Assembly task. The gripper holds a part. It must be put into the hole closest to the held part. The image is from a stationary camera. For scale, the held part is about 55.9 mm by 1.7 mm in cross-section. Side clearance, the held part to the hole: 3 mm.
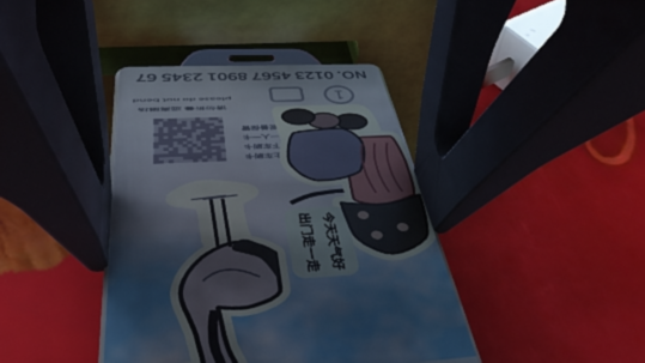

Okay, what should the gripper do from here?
Tilt the part's rear end 4° away from the camera, pivoting on its leading end. Move the part 6.1 mm left and 2.2 mm away from the camera. Then push it straight in.
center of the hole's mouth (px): (222, 58)
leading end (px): (250, 50)
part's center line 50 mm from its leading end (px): (274, 213)
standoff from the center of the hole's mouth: 1.1 mm
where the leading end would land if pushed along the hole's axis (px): (249, 46)
